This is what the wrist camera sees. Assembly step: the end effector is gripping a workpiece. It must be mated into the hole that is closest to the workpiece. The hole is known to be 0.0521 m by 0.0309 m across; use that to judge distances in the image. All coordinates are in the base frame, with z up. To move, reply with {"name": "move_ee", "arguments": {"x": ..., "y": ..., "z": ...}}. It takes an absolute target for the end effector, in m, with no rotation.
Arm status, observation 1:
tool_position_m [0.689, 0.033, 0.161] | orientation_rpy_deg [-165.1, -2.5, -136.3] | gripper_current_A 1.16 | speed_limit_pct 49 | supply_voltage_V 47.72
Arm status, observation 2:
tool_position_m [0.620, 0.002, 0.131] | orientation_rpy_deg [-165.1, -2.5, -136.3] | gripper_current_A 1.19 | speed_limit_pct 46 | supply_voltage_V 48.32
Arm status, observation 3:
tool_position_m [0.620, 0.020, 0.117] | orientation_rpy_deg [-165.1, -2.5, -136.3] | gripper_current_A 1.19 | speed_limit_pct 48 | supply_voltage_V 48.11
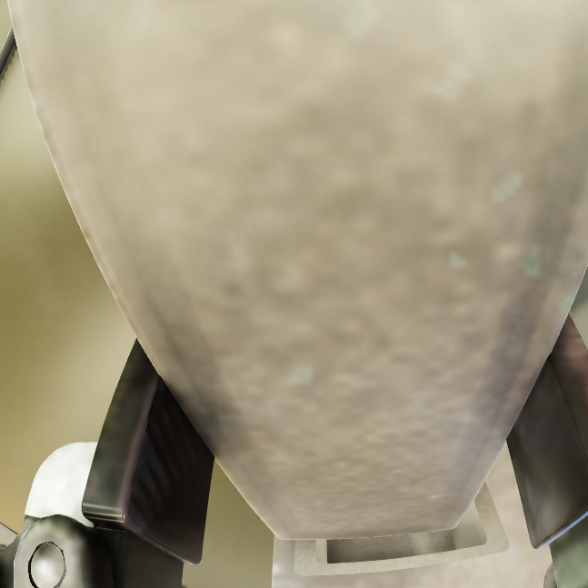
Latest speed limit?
48%

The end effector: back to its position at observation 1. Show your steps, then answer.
Now at [0.620, 0.020, 0.117]
Move by [0.069, 0.013, 0.044]
x: 0.620 + 0.069 = 0.689
y: 0.020 + 0.013 = 0.033
z: 0.117 + 0.044 = 0.161
Final answer: {"name": "move_ee", "arguments": {"x": 0.689, "y": 0.033, "z": 0.161}}
